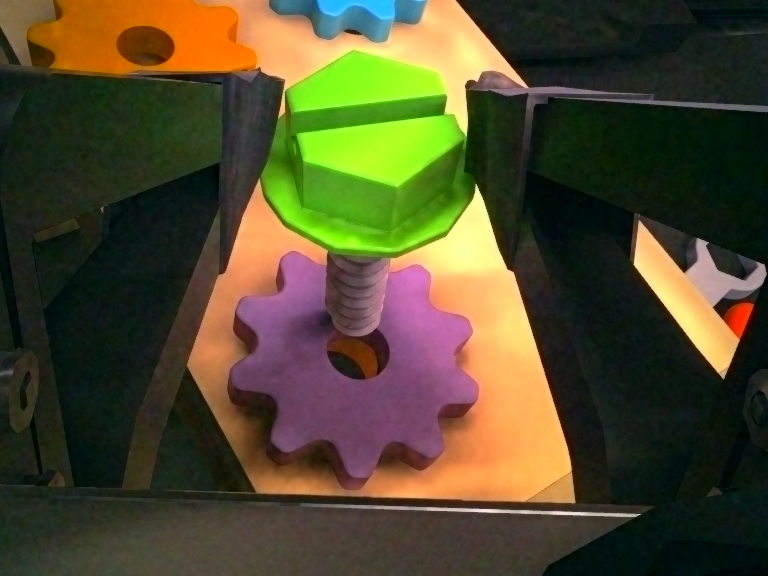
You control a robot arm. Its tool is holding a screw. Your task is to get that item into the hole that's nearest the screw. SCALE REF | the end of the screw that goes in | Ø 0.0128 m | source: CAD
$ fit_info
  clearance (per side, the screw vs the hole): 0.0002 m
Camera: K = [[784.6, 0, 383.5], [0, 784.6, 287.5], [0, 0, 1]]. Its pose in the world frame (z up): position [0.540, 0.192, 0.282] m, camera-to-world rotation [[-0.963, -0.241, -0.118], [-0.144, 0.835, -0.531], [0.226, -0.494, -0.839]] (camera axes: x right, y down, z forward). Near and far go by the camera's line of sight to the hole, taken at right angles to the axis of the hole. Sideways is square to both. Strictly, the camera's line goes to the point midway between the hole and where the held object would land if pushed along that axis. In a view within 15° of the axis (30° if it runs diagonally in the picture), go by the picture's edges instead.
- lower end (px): [355, 314]
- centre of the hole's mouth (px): [358, 349]
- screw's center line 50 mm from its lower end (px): [373, 157]
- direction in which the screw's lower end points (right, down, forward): [-0.09, 0.52, 0.85]
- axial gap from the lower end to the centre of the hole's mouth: 2.2 mm
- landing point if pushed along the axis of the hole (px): [353, 319]
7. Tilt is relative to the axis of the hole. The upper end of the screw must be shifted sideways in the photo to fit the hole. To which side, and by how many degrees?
Right, 8°
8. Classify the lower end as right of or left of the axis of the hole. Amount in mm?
left, 3.6 mm
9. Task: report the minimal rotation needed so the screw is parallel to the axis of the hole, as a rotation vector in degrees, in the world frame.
[0, -8, 0]
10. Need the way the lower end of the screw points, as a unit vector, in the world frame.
[-0.14, 0.00, -0.99]
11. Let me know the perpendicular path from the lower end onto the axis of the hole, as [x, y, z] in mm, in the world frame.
[-2.2, 6.8, 0.0]
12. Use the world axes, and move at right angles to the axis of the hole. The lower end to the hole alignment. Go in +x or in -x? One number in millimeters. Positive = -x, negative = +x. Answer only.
2.2
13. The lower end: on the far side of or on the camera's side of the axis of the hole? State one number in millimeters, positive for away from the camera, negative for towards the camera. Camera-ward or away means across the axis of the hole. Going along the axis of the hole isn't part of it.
6.2
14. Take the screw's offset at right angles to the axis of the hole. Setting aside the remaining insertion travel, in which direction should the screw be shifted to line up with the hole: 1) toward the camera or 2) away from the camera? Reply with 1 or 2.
1
